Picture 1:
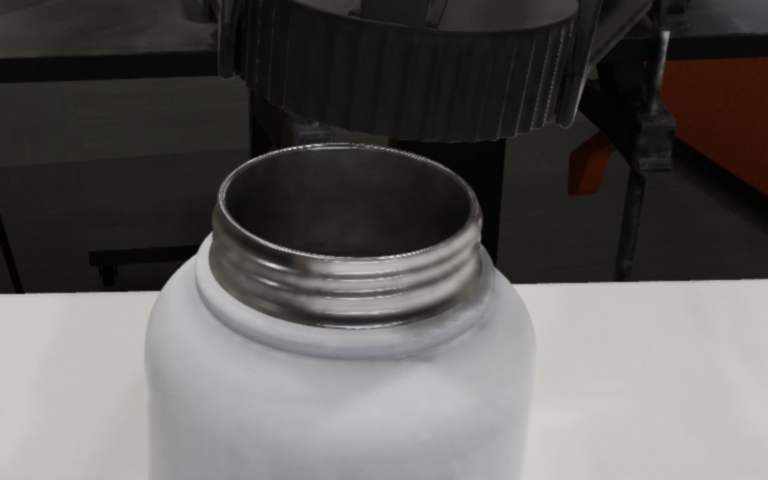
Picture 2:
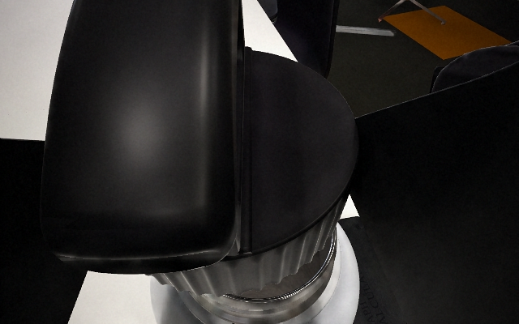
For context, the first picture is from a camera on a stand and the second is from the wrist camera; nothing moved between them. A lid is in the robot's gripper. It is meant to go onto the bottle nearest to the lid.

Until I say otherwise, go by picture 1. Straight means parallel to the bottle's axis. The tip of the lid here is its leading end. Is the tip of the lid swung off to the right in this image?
No.
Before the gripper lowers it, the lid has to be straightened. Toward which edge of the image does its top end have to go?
Left
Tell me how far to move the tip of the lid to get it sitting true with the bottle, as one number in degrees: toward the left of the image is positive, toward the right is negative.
-4°
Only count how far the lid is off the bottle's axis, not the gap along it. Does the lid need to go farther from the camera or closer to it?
Closer to the camera, by 0.8 mm.
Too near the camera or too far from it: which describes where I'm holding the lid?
Too far from it.
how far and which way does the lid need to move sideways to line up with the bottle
9.7 mm left
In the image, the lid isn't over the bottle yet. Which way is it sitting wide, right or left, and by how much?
Right, 9.7 mm
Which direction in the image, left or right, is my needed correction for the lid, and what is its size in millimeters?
Left, 9.7 mm
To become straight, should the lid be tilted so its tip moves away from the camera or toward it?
It should be tilted so its tip moves away from the camera.
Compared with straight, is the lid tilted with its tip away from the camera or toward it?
It's tilted with its tip toward the camera.
